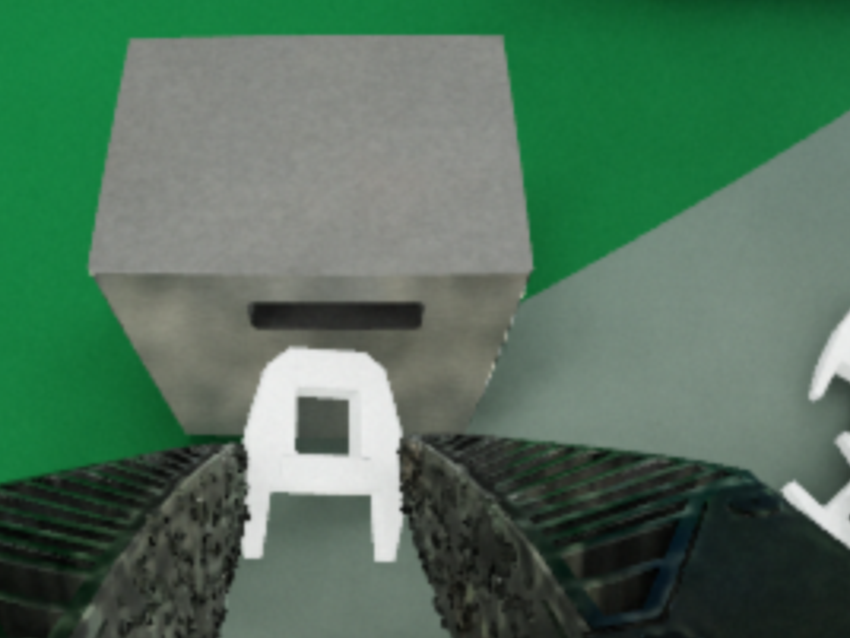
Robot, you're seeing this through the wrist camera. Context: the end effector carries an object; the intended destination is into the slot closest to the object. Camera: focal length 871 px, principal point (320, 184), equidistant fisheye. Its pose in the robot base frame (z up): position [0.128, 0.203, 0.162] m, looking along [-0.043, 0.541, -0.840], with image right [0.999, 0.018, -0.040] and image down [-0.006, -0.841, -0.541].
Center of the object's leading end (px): (324, 354)
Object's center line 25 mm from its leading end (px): (321, 525)
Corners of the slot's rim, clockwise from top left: (245, 301), (425, 302), (420, 329), (252, 329)
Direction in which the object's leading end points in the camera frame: [0.01, -0.90, 0.43]
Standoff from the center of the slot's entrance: 4 mm
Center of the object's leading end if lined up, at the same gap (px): (335, 345)
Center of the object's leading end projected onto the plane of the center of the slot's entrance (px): (324, 326)
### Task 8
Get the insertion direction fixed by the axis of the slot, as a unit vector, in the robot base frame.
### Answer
[0.00, 1.00, 0.00]
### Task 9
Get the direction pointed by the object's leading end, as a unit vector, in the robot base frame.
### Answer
[0.00, 0.99, 0.13]
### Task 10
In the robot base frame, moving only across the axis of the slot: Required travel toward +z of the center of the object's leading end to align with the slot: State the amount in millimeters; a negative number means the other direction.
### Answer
+4
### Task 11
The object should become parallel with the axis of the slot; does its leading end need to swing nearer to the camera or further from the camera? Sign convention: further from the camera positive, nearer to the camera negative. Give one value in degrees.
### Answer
+7
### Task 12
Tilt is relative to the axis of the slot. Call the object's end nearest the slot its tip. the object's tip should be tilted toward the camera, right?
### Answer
no
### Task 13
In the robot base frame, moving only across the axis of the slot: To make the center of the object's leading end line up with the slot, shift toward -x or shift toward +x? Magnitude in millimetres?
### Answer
+x, 2 mm
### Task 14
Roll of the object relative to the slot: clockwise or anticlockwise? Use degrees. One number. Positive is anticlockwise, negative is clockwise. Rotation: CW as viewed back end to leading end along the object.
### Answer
-15
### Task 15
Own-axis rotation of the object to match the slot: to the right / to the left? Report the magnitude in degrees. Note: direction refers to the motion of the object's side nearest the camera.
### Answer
Left, 15°
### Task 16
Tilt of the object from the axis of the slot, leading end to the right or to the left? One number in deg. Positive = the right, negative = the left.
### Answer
0
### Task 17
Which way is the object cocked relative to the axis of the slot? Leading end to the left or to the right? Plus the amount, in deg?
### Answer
0°
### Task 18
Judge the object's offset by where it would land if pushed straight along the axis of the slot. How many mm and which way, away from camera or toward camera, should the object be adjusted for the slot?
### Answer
4 mm toward the camera.
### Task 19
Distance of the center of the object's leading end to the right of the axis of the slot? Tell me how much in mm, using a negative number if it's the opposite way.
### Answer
-2
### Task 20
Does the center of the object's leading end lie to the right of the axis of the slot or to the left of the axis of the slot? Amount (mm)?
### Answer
Left, 2 mm
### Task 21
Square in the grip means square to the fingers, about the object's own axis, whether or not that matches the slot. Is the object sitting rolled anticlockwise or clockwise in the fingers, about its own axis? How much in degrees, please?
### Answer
Clockwise, 14°
